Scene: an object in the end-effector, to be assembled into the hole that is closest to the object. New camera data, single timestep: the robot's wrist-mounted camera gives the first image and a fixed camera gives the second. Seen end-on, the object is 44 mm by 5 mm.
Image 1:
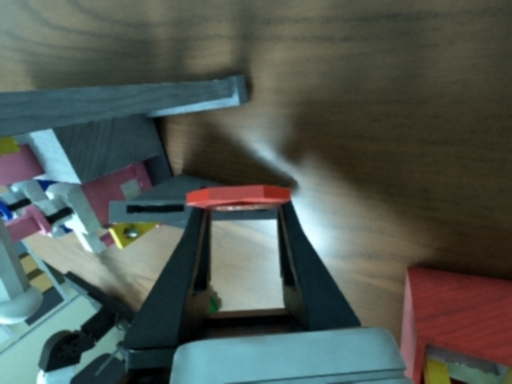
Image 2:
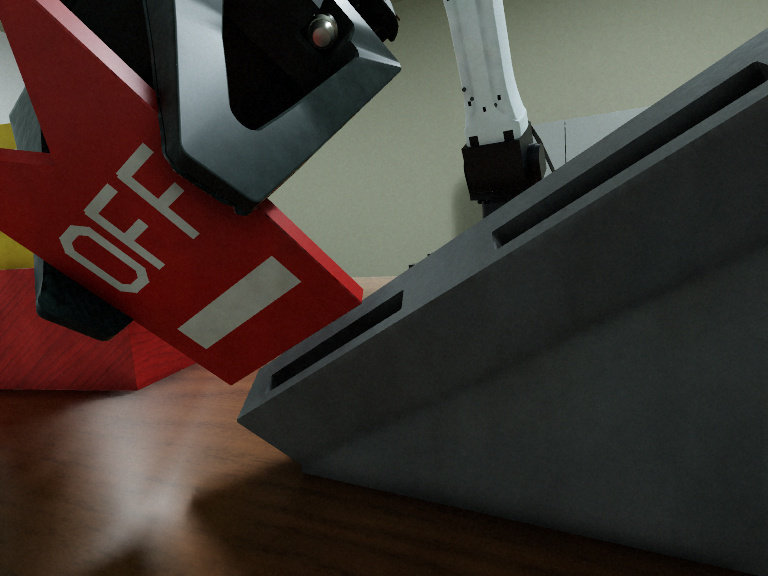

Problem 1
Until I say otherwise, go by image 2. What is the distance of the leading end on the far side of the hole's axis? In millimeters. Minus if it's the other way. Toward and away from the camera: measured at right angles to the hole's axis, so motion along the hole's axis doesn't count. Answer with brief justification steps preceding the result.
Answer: Leading end at (293, 341), hole at (328, 346)
Gap along the axis ≈ 6.4 mm
Pushed straight in, it lands at (312, 357)
Its miss has a component of 5.1 px farther from the camera
Scale that way ≈ 1.57 px/mm
Offset = 5.1 / 1.57 = 3.2 mm
Final answer: 3.2
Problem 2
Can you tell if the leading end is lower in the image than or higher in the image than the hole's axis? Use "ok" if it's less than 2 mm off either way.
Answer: Lower
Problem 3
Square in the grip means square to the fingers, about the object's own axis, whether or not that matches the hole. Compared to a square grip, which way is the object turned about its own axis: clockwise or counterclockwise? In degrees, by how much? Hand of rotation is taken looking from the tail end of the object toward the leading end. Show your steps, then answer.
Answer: Across its leading end, its midline runs from (234, 378) to (363, 296)
Square in the fingers, that would run from (234, 378) to (363, 297)
So it's rolled about 1° counterclockwise
Final answer: Counterclockwise, 1 degree
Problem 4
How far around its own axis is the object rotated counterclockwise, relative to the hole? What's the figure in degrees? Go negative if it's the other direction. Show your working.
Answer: Across its leading end, its midline runs from (234, 378) to (363, 296)
Matched to the hole, that would run from (234, 377) to (363, 298)
So it's rolled about 2° counterclockwise
Final answer: 2
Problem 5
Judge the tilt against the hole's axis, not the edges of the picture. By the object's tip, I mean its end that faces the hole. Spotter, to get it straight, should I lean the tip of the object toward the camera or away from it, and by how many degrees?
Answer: Toward the camera, 4°
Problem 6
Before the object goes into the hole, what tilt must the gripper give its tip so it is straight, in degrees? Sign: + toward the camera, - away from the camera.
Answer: +4°
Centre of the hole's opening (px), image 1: (239, 207)
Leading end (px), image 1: (246, 206)
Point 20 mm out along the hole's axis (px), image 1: (238, 207)
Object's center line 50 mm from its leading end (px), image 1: (242, 202)
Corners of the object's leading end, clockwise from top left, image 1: (218, 204), (273, 202), (273, 208), (218, 211)
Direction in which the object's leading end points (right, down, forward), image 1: [-0.01, 0.12, 0.99]
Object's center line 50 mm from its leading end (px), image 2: (95, 185)
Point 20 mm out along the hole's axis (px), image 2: (263, 291)
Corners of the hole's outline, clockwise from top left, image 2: (272, 374), (403, 289), (401, 309), (263, 395)
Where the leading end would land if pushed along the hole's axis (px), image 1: (245, 206)
